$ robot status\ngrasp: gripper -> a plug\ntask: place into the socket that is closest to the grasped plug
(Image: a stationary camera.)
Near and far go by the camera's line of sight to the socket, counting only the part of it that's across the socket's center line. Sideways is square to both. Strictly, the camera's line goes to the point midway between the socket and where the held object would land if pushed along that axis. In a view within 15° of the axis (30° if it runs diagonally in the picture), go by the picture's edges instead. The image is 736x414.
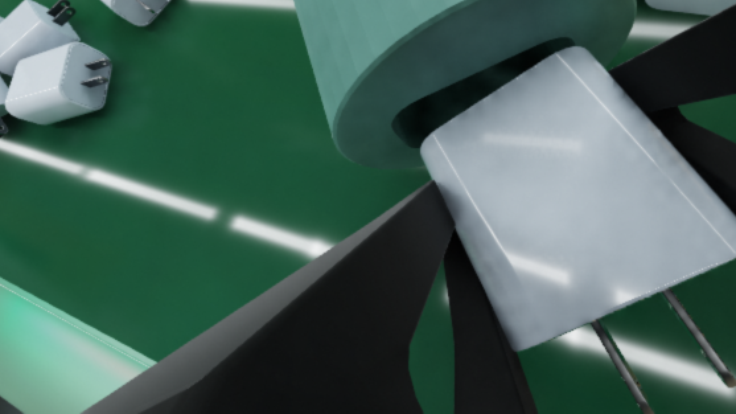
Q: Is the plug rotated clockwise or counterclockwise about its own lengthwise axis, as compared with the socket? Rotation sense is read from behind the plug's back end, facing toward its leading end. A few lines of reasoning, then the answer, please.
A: Across its leading end, its midline runs from [431, 160] to [587, 62]
Matched to the socket, that would run from [425, 155] to [587, 71]
So it's rolled about 11° counterclockwise
Answer: Counterclockwise
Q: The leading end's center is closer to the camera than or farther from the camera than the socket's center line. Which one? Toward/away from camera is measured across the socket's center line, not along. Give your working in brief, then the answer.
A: Leading end at [504, 114], socket at [483, 101]
Gap along the axis ≈ 4.7 mm
Pushed straight in, it lands at [496, 97]
Its miss has a component of 2.9 px farther from the camera
Scale that way ≈ 1.65 px/mm
Offset = 2.9 / 1.65 = 1.8 mm
Answer: Farther
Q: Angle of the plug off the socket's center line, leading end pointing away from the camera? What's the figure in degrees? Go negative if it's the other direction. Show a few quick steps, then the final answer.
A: If it were straight, the plug would be seen about 70° from end-on
It's seen about 66° from end-on
Its back end leans 70 - 66 = 4° closer to the camera, so its leading end points farther from the camera
Answer: +4
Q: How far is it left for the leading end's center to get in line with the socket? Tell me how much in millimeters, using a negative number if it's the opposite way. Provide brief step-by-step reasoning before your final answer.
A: Leading end at [504, 114], socket at [483, 101]
Gap along the axis ≈ 4.7 mm
Pushed straight in, it lands at [496, 97]
Its miss has a component of 12.8 px right
Scale that way ≈ 4.31 px/mm
Offset = 12.8 / 4.31 = 3.0 mm
Answer: +3.0
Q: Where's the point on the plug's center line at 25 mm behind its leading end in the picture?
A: [567, 210]
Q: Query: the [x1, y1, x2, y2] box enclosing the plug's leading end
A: [419, 44, 588, 166]
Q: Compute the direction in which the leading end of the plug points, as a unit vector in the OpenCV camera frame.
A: [-0.37, -0.79, 0.49]
